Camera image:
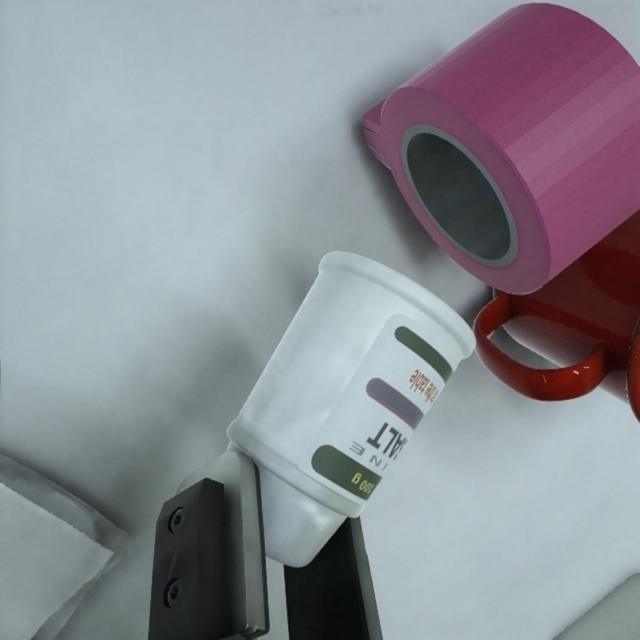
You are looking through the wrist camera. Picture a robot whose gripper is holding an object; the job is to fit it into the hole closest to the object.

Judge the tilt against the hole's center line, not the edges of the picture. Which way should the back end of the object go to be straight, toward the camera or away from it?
Away from the camera, by 3°.
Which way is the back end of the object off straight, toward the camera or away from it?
Toward the camera, by 3°.
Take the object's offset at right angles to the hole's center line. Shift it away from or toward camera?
Away
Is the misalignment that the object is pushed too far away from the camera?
No
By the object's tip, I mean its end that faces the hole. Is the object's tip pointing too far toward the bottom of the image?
No
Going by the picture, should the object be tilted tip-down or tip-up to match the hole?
tip-down
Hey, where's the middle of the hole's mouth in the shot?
(455, 199)
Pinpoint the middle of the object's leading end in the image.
(399, 299)
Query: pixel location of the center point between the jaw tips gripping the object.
(275, 490)
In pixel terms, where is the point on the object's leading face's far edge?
(380, 311)
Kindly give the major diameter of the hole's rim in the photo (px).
150 px
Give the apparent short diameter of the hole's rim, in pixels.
65 px
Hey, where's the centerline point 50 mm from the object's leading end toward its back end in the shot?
(292, 466)
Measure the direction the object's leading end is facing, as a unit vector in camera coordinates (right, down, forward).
[0.55, -0.82, 0.16]
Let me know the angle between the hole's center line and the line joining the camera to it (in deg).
66°
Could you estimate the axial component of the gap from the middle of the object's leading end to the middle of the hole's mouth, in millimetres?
38.6 mm
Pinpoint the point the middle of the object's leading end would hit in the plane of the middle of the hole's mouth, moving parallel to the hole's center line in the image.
(511, 213)
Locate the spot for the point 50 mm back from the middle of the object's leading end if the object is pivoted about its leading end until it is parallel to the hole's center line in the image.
(243, 420)
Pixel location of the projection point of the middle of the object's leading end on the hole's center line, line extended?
(356, 273)
